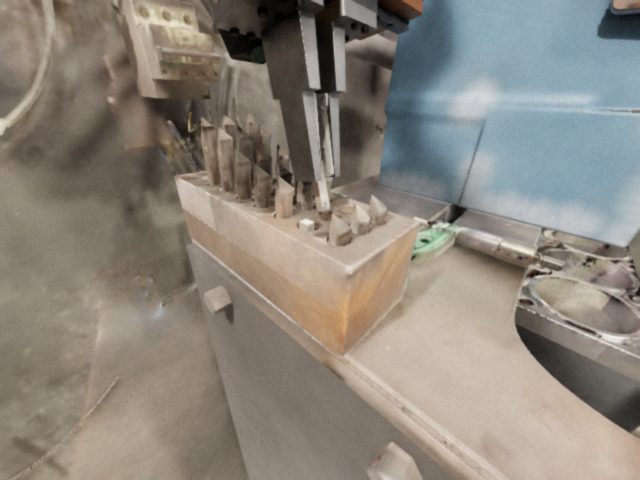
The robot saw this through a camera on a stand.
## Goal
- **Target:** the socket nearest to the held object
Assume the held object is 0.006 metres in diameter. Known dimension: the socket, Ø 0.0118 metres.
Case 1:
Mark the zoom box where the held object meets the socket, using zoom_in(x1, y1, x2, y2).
zoom_in(260, 150, 360, 250)
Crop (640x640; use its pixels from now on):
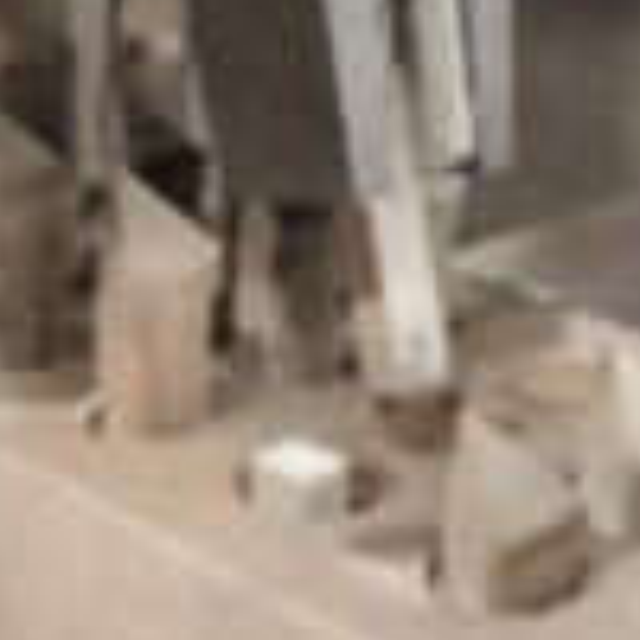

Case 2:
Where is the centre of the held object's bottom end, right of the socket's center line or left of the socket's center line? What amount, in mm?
3.1 mm left

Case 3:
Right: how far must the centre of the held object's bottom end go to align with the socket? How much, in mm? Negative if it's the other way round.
3.1

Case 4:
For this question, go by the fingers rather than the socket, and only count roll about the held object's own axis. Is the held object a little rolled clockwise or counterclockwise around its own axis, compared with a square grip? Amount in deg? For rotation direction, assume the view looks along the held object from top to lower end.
Hard to tell from this view: somewhere between 51 degrees clockwise and 8 degrees clockwise. I'd look again from closer, or from another side.

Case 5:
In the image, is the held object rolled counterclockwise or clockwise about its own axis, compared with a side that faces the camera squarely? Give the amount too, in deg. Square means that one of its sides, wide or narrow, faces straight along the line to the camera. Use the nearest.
Unclear from this view: somewhere between 23 degrees counterclockwise and 67 degrees counterclockwise. I'd look again from closer, or from another side.

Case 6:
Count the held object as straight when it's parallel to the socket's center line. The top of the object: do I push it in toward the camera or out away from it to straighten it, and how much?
In toward the camera, 12 degrees

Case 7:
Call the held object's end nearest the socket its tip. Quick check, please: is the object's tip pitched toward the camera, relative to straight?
Yes

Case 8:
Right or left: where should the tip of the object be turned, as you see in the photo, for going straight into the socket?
left

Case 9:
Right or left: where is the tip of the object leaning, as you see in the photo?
right
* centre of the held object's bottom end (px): (412, 387)
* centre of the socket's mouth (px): (446, 425)
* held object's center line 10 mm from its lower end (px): (392, 273)
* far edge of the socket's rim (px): (447, 398)
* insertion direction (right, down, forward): [-0.03, 0.87, 0.49]
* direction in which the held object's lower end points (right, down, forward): [0.18, 0.94, 0.28]
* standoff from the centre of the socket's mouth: 3.6 mm
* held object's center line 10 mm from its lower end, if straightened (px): (417, 277)
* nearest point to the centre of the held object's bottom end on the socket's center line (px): (448, 388)
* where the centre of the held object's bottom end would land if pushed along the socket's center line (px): (411, 424)
